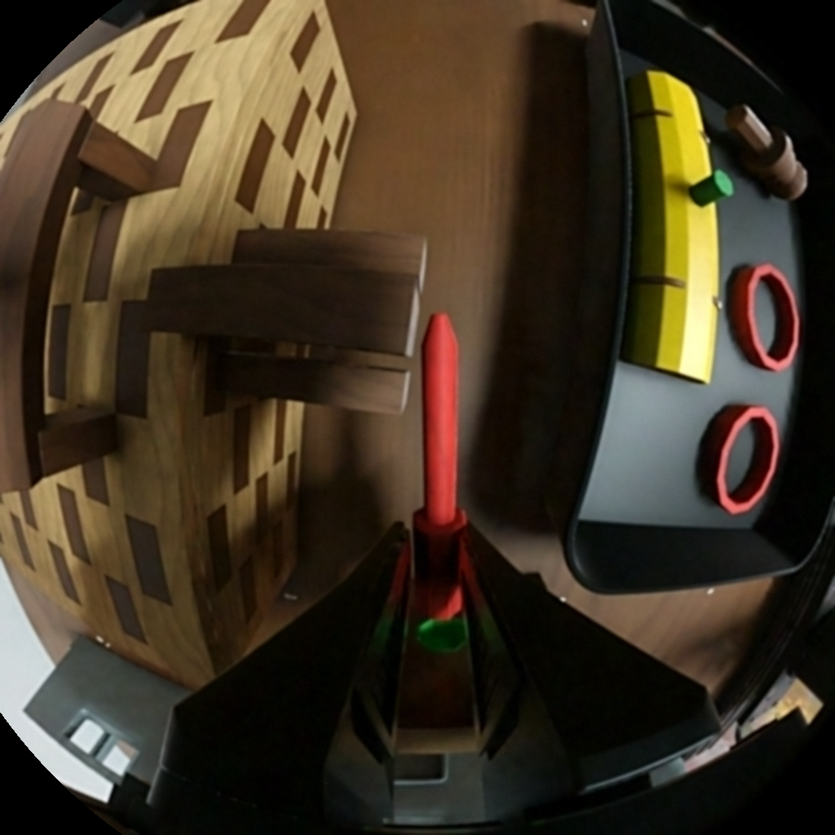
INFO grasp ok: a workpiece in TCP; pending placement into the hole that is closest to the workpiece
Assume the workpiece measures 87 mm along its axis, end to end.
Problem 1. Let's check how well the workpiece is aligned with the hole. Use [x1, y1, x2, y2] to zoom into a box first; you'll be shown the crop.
[310, 400, 600, 690]
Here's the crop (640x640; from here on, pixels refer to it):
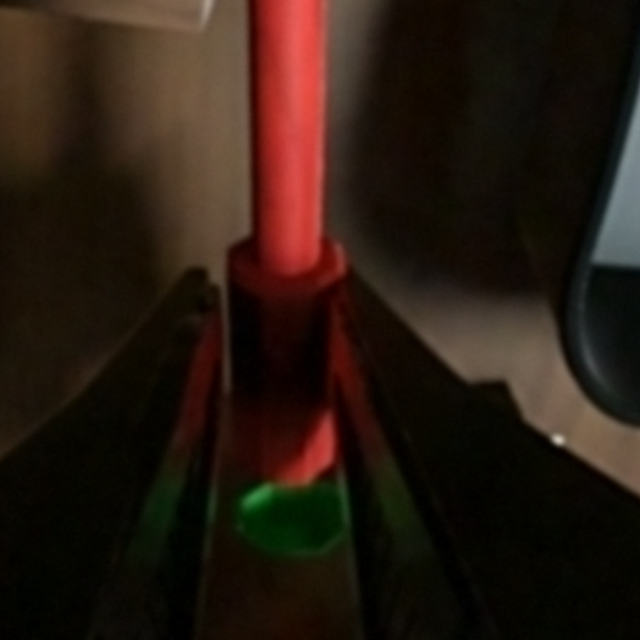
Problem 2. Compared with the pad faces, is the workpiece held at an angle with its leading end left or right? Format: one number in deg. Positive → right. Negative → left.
-1
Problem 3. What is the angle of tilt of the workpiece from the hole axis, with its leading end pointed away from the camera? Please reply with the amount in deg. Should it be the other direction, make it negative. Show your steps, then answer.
If it were straight, the workpiece would be seen about 50° from end-on
It's seen about 41° from end-on
Its tail end leans 50 - 41 = 9° toward the camera, so its leading end points away from the camera
Final answer: 9
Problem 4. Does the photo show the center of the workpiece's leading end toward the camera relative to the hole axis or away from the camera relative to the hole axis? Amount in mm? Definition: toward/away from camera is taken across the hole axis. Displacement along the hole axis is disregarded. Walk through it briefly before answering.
Leading end at (281, 451), hole at (293, 514)
Gap along the axis ≈ 13.3 mm
Pushed straight in, it lands at (280, 514)
Its miss has a component of 1.0 px toward the camera
Scale that way ≈ 4.27 px/mm
Offset = 1.0 / 4.27 = 0.2 mm
Final answer: toward, 0.2 mm
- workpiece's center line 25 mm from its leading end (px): (283, 325)
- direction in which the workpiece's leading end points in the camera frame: [0.02, 0.95, 0.32]
